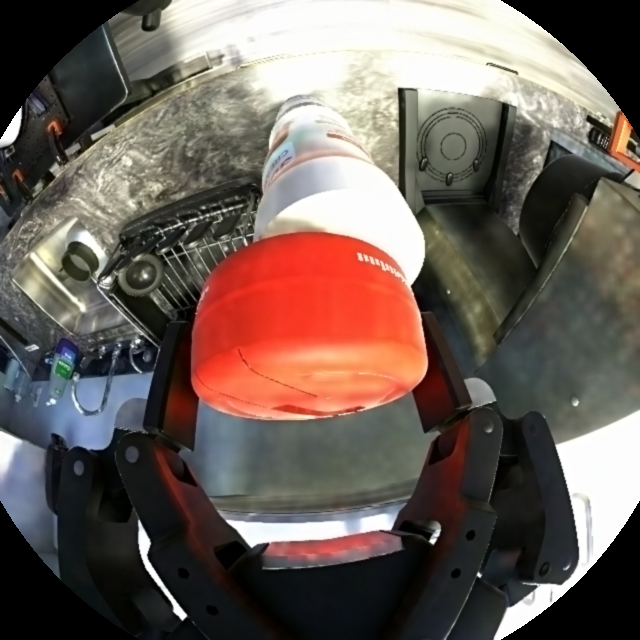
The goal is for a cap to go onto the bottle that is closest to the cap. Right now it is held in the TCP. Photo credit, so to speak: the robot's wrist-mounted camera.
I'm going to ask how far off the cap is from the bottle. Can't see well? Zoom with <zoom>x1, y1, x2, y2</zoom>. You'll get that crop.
<zoom>100, 70, 460, 430</zoom>
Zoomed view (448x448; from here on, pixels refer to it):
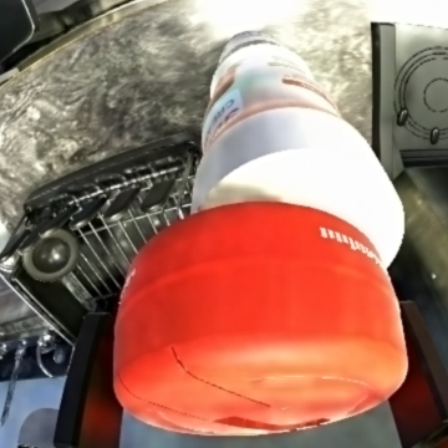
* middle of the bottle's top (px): (298, 253)
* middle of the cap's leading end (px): (254, 303)
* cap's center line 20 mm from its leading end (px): (259, 368)
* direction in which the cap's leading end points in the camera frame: [-0.10, -0.86, 0.50]
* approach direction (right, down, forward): [-0.10, -0.81, 0.58]
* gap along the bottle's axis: 11.8 mm
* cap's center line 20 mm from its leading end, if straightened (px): (259, 366)
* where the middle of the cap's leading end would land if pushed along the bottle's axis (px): (251, 272)
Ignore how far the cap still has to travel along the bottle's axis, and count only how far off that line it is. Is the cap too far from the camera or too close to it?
Too far from the camera, by 5.5 mm.
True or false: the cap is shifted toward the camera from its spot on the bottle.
False
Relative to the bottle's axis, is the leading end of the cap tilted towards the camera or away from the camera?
towards
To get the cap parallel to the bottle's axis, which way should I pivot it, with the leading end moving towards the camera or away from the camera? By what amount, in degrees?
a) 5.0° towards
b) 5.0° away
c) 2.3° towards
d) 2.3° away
b
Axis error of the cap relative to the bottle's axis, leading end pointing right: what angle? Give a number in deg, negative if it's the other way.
0.8
